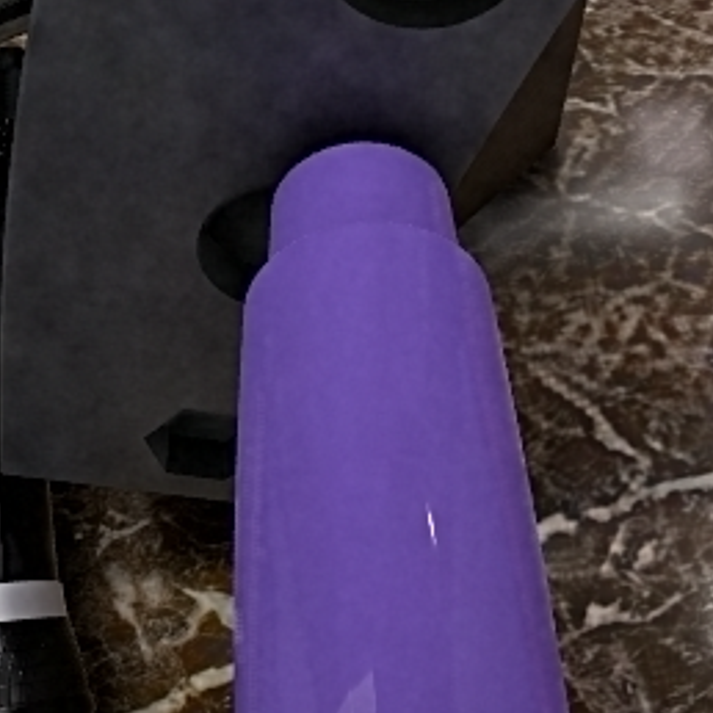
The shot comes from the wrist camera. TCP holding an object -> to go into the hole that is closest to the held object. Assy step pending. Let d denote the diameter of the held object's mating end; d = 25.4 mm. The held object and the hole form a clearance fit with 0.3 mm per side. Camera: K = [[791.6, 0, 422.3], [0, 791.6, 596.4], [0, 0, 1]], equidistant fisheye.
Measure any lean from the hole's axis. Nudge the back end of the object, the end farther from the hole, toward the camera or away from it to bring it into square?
Toward the camera
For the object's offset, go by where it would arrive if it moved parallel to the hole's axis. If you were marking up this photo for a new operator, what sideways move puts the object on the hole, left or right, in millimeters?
Left, 12.1 mm
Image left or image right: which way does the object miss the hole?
Image right
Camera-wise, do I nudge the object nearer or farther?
farther
